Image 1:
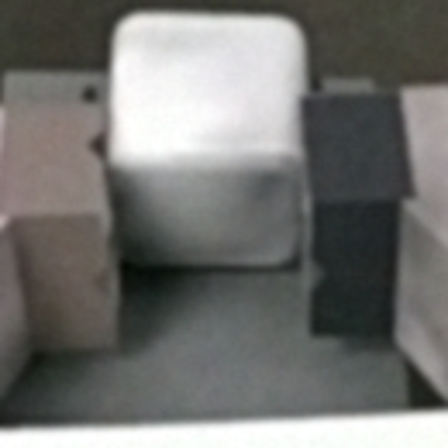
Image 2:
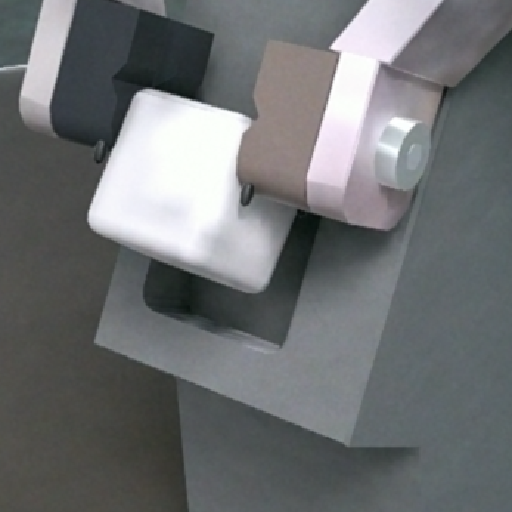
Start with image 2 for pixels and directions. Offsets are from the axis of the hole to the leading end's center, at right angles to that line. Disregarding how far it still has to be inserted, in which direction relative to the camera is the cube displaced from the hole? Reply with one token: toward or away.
toward
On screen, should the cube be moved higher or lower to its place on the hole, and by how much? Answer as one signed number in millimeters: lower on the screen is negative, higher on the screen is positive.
-4 mm
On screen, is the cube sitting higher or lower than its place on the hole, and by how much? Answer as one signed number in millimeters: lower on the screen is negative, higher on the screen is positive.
+4 mm
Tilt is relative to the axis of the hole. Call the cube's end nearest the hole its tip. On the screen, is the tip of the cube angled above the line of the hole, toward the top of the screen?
No
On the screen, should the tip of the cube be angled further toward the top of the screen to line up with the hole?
Yes
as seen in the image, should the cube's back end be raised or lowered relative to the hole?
it should be lowered.
